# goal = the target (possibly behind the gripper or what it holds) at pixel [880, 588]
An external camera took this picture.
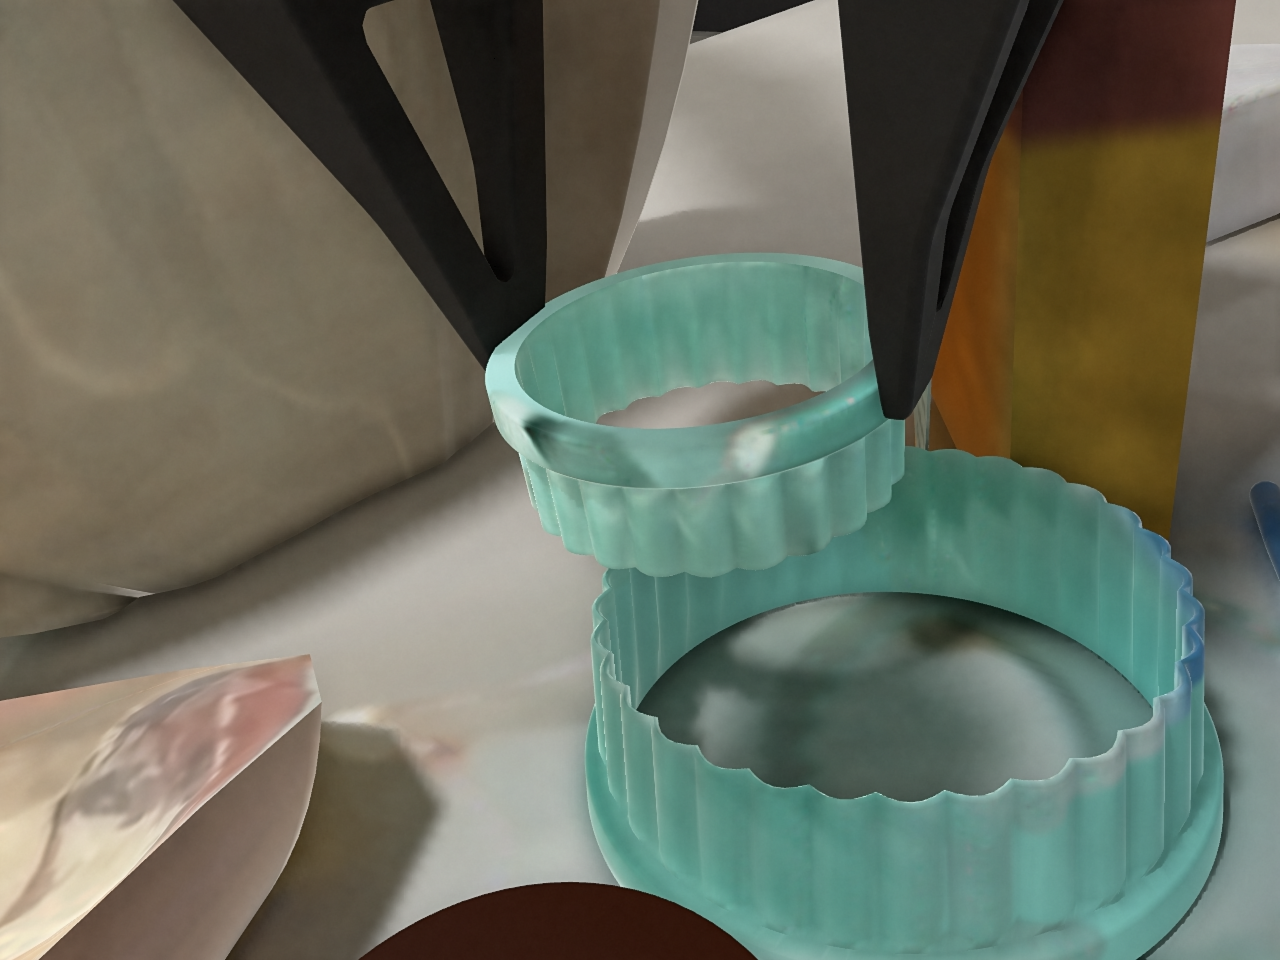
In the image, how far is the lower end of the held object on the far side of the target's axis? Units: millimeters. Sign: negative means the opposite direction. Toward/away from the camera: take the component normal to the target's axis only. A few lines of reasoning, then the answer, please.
Leading end at (715, 465), target at (880, 588)
Gap along the axis ≈ 1.6 mm
Pushed straight in, it lands at (716, 473)
Its miss has a component of 126.1 px away from the camera
Scale that way ≈ 3.66 px/mm
Offset = 126.1 / 3.66 = 34.5 mm
Answer: 34.5
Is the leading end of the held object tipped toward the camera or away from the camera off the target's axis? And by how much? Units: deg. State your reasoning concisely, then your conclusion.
If it were straight, the held object would be seen about 59° from end-on
It's seen about 59° from end-on
Its tail end leans 59 - 59 = 0°
Answer: 0°
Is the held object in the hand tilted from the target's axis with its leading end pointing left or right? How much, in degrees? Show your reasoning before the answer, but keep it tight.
Leading end at (715, 465)
20 mm back along its center line: (701, 358)
If it were straight, that would be at (702, 358)
The difference has a component of 0.3 px left
At about 6.32 px/mm, that's 0.3 / 6.32 = 0.0 mm
Its tail end leans asin(0.0 / 20) = 0° that way
Answer: 0°
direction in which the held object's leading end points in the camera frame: [0.14, 0.84, 0.52]
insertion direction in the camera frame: [0.14, 0.85, 0.51]
